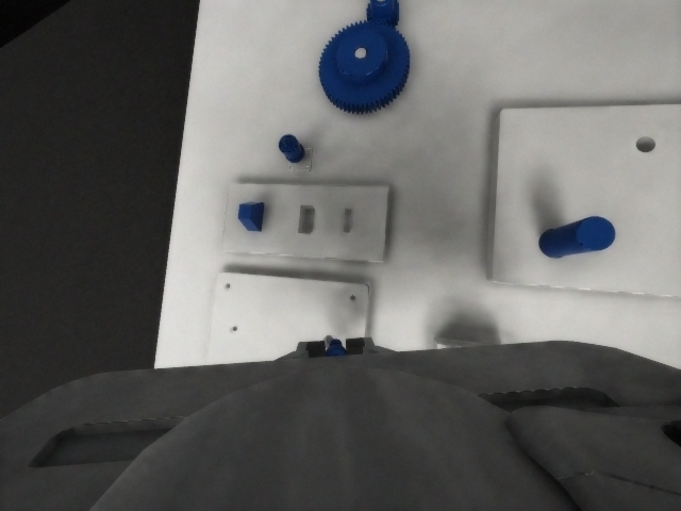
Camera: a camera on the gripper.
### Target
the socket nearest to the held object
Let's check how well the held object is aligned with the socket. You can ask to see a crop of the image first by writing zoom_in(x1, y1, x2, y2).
zoom_in(280, 280, 390, 390)
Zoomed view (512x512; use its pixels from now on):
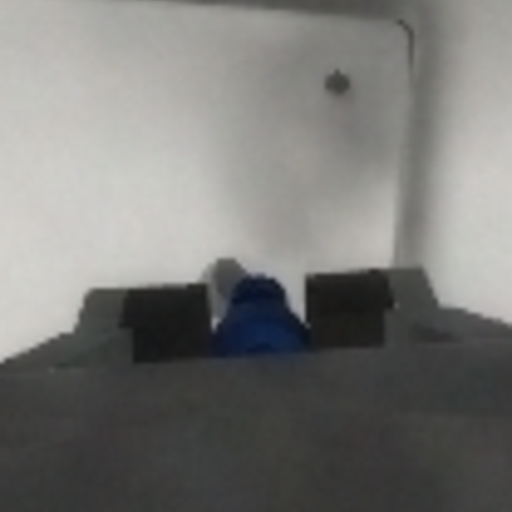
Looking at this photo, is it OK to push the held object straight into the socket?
Not yet. Swing the held object's tail end 13 degrees left and 4 degrees up in the image, pivoting on its leading end. Shift the held object 0.0067 m left. Then push it straight in.
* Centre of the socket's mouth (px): (225, 289)
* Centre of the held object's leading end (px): (258, 303)
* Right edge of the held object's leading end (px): (288, 302)
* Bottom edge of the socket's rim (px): (225, 319)
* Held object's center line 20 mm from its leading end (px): (260, 351)
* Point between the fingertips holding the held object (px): (259, 336)
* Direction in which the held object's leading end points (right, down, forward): [-0.03, 0.01, 1.00]
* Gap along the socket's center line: 0.0091 m
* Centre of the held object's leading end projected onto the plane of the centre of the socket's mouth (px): (272, 290)
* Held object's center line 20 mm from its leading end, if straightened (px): (224, 337)
